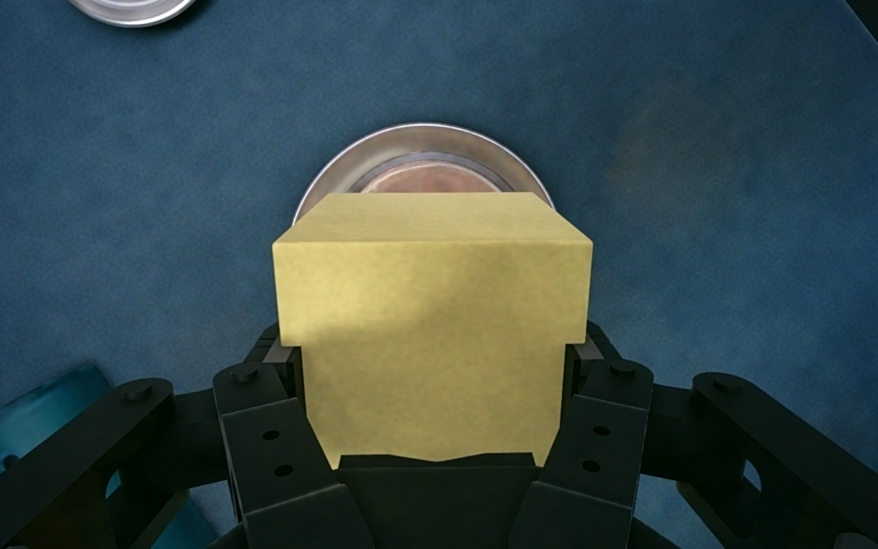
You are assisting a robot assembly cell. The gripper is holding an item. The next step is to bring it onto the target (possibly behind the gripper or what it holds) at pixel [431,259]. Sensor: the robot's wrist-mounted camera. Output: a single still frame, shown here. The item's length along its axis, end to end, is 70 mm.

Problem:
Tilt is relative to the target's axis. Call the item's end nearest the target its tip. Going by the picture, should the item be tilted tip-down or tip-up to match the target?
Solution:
tip-down
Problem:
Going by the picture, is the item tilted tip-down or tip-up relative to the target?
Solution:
tip-up
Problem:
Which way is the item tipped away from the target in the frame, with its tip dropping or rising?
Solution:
rising
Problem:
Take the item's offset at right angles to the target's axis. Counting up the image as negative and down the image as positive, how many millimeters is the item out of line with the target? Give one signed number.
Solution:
+10.7 mm
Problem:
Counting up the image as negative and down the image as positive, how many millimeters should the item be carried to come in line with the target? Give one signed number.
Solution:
-10.7 mm
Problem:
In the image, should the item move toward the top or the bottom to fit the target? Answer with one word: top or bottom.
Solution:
top
